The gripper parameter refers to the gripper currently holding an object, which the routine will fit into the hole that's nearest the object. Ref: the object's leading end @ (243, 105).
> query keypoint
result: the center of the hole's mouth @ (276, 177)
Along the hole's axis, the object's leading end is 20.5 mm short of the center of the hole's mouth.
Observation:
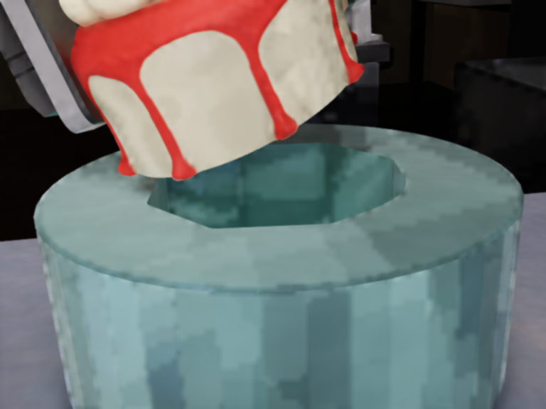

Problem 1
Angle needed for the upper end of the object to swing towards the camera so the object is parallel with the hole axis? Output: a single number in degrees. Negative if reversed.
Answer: -8
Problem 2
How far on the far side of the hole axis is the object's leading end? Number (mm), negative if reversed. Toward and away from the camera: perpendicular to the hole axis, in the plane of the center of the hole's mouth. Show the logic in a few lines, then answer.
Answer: Leading end at (243, 105), hole at (276, 177)
Gap along the axis ≈ 20.5 mm
Pushed straight in, it lands at (247, 181)
Its miss has a component of 1.9 px towards the camera
Scale that way ≈ 1.17 px/mm
Offset = 1.9 / 1.17 = 1.6 mm
Answer: -1.6
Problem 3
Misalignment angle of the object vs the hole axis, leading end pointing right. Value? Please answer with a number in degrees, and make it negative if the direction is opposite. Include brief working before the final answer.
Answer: Leading end at (243, 105)
20 mm back along its center line: (209, 34)
If it were straight, that would be at (238, 25)
The difference has a component of 29.0 px left
At about 4.08 px/mm, that's 29.0 / 4.08 = 7.1 mm
Its upper end leans asin(7.1 / 20) = 21° that way, so its leading end points right
Answer: 21
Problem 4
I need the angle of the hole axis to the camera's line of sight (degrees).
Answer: 72 degrees
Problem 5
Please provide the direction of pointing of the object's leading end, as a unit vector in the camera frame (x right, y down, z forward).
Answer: [0.39, 0.80, 0.45]
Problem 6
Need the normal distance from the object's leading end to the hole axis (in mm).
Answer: 8.1 mm
